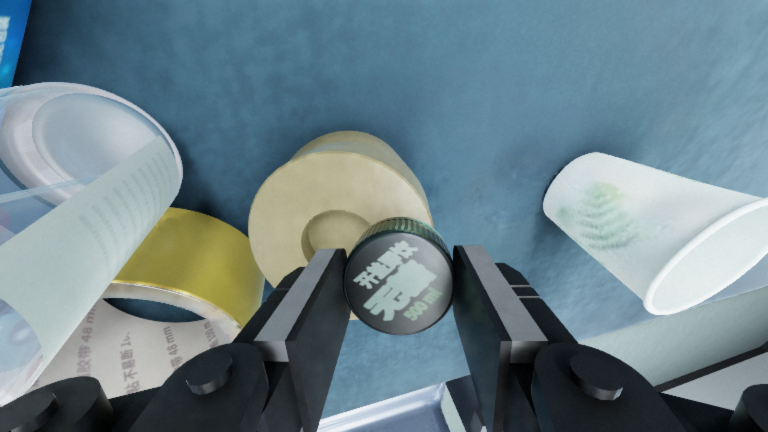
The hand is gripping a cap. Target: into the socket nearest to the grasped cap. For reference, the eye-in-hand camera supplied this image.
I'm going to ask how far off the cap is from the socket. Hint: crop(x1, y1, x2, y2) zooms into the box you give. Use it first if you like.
crop(220, 42, 610, 432)
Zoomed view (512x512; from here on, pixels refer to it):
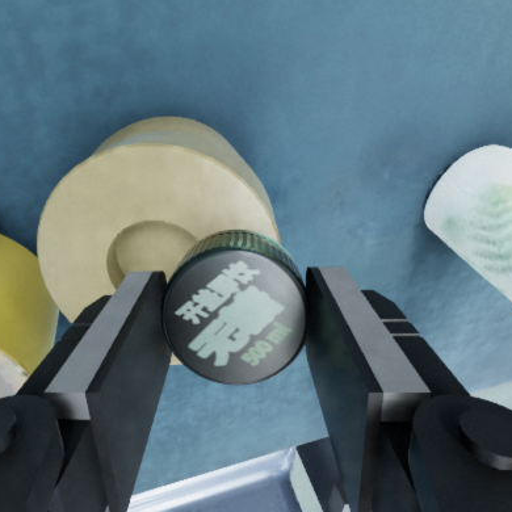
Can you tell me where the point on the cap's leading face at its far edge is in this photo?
(221, 347)
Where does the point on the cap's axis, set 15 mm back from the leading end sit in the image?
(236, 319)
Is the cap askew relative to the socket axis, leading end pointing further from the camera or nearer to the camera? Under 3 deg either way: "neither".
Further
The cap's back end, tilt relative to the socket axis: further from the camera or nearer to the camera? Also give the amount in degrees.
Nearer, 9.8 deg
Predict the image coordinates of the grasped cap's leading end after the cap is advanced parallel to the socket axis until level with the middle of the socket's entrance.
(237, 250)
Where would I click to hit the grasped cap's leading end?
(237, 291)
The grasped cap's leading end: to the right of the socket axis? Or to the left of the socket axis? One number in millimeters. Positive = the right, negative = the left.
22
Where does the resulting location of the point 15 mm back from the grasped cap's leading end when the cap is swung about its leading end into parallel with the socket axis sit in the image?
(236, 331)
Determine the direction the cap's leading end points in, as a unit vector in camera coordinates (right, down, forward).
[0.07, -0.21, 0.98]
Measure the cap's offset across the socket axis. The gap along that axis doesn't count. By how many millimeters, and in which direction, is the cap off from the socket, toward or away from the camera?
13 mm toward the camera
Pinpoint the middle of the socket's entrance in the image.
(158, 269)
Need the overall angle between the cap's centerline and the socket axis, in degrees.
10.1 deg
